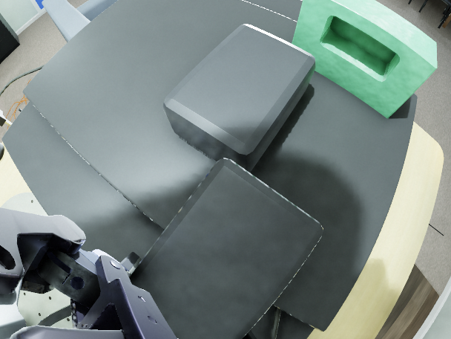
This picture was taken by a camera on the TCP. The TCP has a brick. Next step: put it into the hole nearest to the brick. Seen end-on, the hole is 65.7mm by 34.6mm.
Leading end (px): (272, 194)
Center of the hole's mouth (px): (358, 49)
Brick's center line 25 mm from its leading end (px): (244, 232)
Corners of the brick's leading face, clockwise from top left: (224, 153), (327, 226), (308, 226), (227, 167)
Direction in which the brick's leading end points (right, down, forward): [0.60, -0.78, 0.16]
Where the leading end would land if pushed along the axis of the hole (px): (352, 53)
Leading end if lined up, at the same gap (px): (279, 194)
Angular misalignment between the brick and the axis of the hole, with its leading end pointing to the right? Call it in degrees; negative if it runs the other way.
1
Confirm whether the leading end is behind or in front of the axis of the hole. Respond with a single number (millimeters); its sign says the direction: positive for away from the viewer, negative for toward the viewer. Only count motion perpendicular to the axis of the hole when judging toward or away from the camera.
7.1
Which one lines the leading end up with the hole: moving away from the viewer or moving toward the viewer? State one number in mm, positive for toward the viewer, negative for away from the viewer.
7.1
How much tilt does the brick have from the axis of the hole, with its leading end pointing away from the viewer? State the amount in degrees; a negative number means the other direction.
-5
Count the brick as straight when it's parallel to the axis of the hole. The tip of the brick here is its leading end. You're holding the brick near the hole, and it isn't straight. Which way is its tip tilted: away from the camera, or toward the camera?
toward
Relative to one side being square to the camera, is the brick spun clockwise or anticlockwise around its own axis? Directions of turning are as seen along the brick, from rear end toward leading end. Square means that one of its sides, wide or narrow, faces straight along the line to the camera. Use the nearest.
Clockwise
